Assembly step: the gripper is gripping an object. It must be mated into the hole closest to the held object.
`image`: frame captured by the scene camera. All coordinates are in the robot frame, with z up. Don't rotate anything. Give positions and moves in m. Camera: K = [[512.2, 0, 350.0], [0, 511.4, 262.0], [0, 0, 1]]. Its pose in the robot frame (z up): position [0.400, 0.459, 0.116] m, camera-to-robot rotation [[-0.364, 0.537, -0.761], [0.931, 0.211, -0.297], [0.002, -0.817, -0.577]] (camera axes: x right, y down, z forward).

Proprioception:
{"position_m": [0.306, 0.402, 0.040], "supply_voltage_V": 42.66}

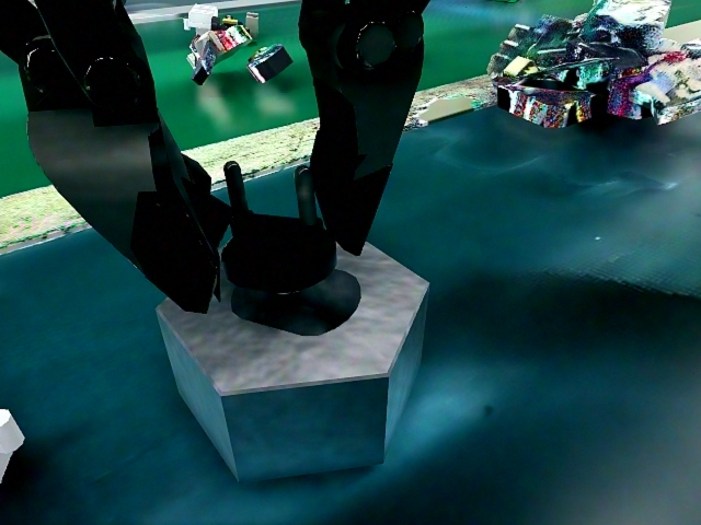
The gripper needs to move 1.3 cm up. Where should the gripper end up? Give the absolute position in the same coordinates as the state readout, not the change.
[0.306, 0.402, 0.053]
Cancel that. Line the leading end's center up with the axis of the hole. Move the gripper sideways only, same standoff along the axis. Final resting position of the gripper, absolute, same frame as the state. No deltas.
[0.308, 0.407, 0.040]
